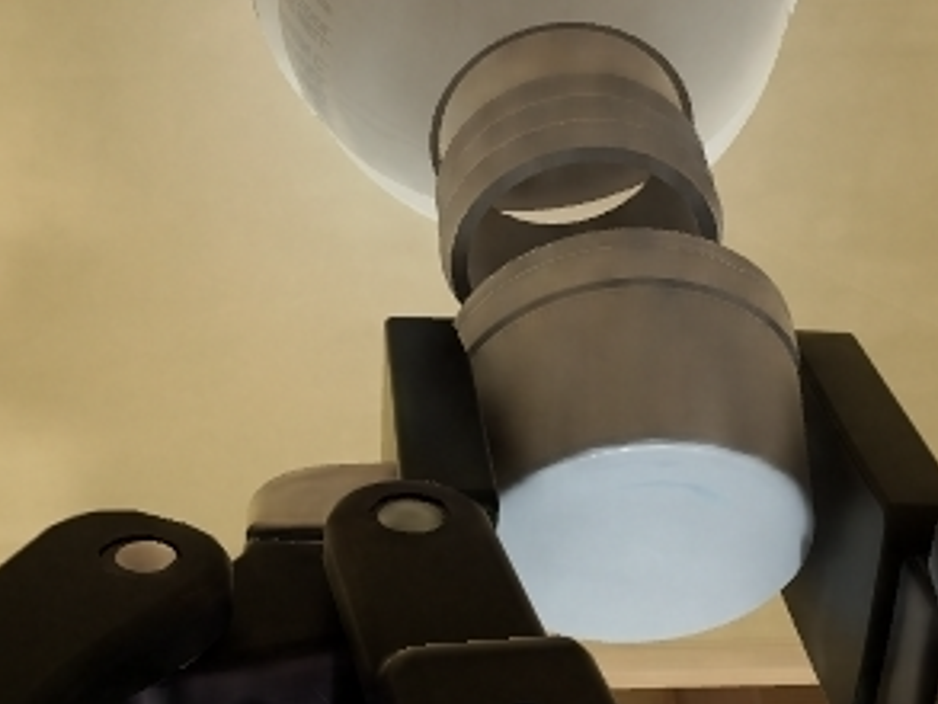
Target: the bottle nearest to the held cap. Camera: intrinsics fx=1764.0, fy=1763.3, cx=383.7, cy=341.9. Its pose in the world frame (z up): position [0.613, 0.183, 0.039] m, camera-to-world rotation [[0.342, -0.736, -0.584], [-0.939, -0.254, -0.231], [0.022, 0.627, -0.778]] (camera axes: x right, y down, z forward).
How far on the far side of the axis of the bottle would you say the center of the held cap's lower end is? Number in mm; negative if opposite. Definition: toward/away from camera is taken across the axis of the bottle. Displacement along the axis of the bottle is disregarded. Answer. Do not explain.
9

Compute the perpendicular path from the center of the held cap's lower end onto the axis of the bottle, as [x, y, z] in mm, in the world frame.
[6.7, 5.9, 0.0]

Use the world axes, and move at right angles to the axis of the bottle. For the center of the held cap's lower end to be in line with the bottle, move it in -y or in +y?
+y

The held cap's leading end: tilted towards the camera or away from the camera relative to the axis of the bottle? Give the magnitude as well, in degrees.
7 deg towards

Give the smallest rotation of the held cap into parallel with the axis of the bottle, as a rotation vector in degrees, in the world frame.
[-2, 8, 0]

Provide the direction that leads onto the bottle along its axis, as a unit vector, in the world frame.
[0.00, 0.00, -1.00]

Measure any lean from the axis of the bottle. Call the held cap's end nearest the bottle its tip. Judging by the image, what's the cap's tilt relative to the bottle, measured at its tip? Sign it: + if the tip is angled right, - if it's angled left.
3°

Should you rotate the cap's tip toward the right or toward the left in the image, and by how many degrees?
Toward the left, 3°

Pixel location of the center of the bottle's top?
[584, 259]

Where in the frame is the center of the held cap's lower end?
[617, 352]

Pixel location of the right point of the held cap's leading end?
[792, 325]

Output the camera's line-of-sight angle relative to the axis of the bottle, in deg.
37

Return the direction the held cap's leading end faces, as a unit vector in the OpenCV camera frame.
[-0.01, -0.73, 0.68]

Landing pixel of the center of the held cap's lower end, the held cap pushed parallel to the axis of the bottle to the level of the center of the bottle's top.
[612, 329]
